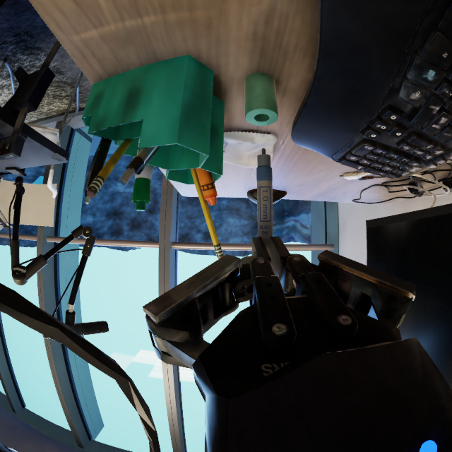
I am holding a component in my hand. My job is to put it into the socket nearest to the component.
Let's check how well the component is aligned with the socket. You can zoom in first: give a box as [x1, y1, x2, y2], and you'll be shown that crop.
[160, 70, 310, 220]
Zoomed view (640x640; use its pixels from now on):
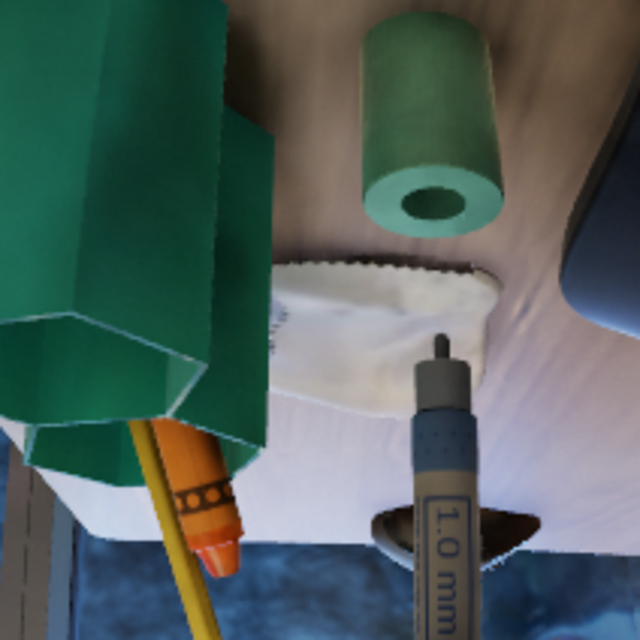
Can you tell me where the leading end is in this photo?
(440, 333)
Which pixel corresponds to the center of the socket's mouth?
(433, 204)
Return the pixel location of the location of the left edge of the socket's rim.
(400, 205)
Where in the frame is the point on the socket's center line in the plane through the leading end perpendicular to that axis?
(439, 352)
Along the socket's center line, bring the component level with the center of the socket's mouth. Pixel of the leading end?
(434, 181)
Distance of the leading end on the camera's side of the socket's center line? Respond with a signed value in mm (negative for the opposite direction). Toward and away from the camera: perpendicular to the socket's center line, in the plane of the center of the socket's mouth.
9
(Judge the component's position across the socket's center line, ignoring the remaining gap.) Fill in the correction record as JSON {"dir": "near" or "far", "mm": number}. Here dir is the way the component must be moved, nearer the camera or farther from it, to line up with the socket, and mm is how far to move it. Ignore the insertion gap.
{"dir": "far", "mm": 9}
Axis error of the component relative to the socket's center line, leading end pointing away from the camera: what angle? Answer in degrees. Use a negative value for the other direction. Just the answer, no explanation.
-6
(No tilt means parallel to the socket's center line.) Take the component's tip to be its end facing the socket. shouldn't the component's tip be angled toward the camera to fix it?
no
